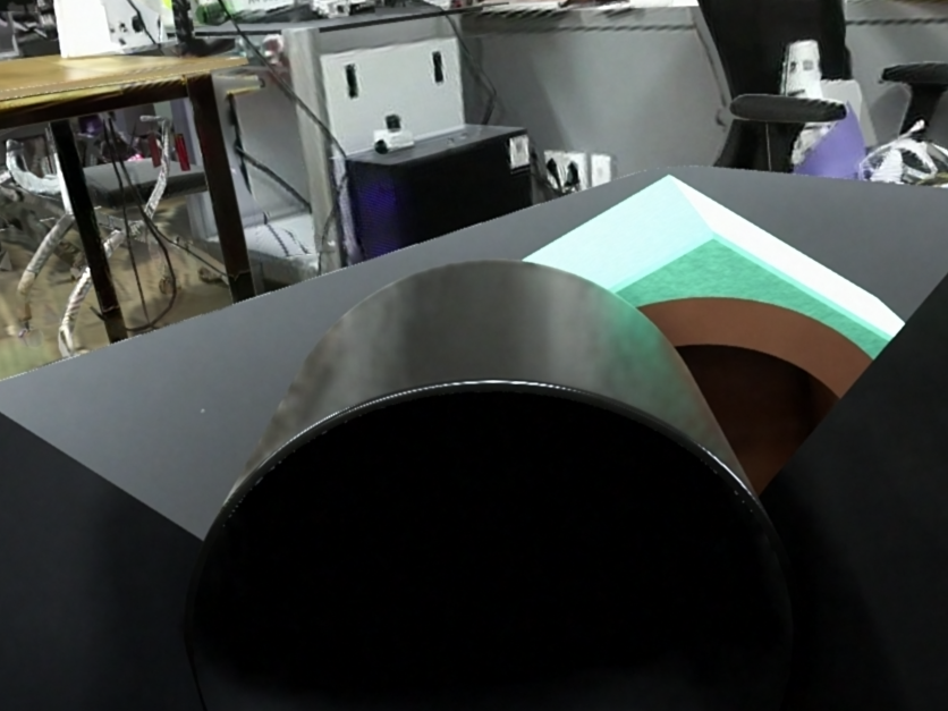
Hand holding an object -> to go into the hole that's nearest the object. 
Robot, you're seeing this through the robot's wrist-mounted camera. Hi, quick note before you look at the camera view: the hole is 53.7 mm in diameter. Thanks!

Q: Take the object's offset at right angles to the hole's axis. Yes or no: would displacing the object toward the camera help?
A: No
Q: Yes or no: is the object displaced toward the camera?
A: Yes
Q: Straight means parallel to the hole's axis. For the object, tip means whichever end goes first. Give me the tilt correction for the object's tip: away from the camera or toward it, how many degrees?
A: Toward the camera, 1.6°
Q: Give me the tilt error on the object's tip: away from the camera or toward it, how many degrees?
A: Away from the camera, 1.6°
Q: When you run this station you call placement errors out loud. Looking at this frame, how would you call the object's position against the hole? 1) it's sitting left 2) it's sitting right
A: 1
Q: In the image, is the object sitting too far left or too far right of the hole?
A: Left
